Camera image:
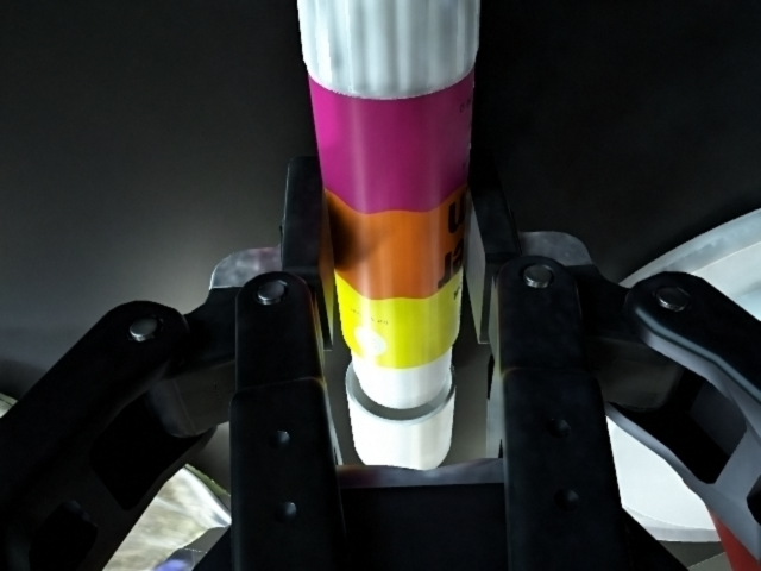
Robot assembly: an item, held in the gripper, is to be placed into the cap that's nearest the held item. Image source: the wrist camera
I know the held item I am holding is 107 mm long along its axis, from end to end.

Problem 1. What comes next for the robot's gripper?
It's lined up and straight, so push it straight in.
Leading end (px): (402, 373)
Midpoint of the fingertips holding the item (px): (394, 190)
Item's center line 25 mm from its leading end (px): (400, 309)
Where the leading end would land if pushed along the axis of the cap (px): (402, 377)
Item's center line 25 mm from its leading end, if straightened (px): (400, 310)
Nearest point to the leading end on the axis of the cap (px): (400, 372)
